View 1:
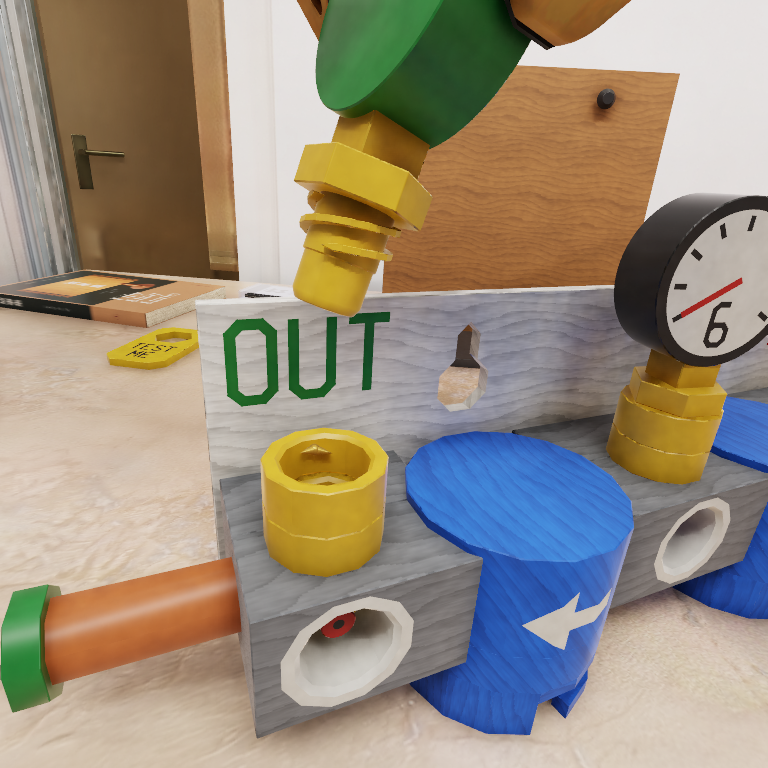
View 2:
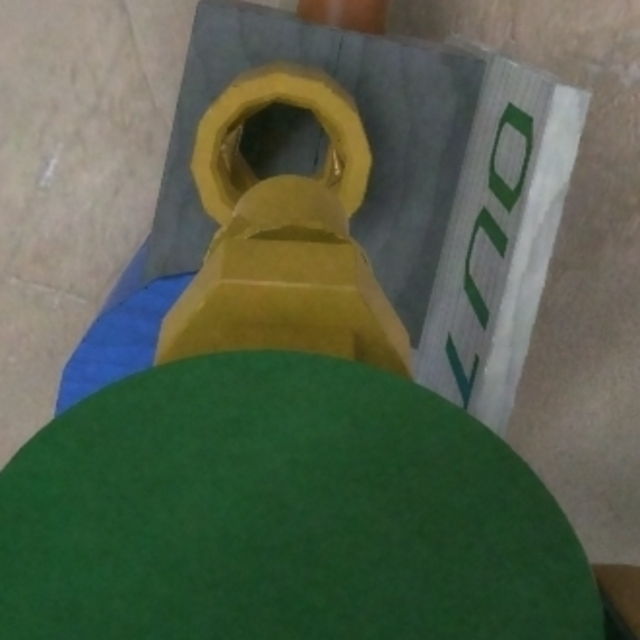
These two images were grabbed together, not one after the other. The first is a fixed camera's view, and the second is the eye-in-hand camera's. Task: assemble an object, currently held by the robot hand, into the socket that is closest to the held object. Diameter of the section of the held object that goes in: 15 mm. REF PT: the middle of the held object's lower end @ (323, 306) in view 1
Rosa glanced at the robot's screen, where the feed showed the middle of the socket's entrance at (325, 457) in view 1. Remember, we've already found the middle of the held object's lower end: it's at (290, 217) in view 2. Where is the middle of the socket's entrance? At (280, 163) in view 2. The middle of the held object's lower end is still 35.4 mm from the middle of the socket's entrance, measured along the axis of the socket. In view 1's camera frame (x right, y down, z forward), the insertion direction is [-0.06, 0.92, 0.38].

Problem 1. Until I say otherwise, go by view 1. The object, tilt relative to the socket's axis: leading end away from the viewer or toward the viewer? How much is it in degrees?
10 degrees toward
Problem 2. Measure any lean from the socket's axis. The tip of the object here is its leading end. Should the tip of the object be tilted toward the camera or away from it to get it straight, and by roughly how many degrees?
Away from the camera, 10°
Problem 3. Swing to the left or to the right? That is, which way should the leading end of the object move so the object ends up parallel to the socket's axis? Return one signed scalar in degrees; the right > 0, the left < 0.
+18
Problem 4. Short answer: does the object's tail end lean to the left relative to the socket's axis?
No
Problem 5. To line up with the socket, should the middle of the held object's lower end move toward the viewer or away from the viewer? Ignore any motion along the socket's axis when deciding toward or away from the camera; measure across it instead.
Toward
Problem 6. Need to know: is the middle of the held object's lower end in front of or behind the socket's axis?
Behind
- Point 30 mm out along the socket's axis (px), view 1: (327, 334)
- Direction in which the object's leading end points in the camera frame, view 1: [-0.35, 0.92, 0.17]
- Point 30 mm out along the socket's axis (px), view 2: (274, 205)
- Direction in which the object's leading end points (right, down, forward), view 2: [0.05, -0.47, 0.88]
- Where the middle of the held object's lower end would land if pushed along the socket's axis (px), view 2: (294, 165)
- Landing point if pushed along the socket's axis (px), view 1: (322, 452)
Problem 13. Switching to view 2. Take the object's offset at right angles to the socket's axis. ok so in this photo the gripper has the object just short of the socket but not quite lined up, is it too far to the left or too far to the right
too far to the right
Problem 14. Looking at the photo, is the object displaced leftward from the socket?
No
